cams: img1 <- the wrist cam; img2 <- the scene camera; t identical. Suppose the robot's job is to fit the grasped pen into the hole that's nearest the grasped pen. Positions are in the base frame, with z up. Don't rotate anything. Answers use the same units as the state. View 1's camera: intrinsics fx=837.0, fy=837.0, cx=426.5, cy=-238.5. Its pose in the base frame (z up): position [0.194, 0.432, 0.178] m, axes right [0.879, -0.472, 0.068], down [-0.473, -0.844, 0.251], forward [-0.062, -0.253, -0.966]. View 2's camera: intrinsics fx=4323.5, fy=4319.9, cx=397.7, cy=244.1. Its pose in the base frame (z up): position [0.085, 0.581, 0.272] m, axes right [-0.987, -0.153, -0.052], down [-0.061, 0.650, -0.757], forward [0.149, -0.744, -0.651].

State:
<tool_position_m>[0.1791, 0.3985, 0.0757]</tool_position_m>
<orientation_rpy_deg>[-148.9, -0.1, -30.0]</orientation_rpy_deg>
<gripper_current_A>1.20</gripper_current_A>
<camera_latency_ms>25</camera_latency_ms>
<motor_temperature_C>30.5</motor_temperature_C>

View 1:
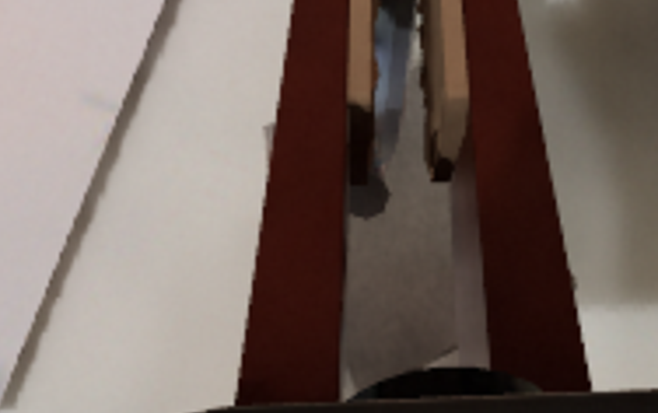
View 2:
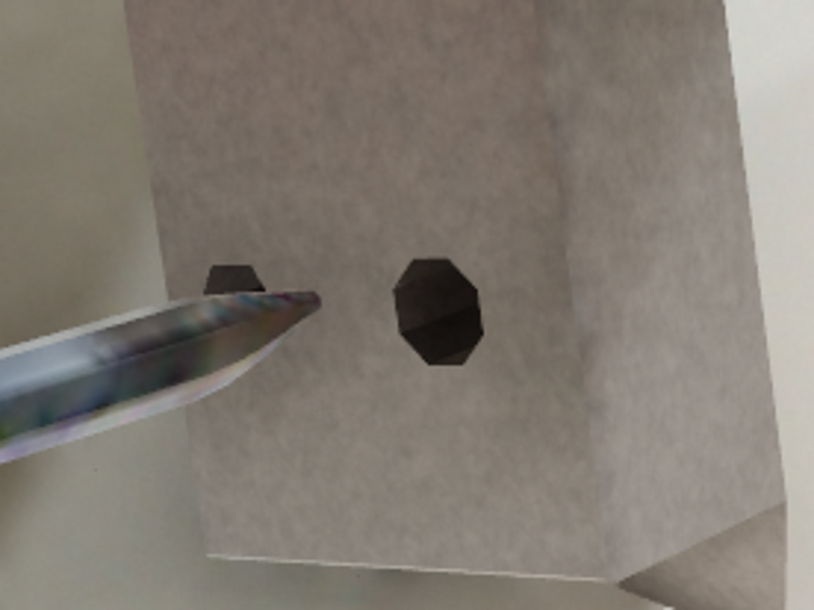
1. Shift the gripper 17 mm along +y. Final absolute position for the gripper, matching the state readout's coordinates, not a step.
[0.1791, 0.4155, 0.0757]
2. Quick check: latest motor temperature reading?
30.5 C
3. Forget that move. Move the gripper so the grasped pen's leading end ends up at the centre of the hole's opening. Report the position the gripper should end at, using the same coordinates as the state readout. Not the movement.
[0.1713, 0.3894, 0.0670]
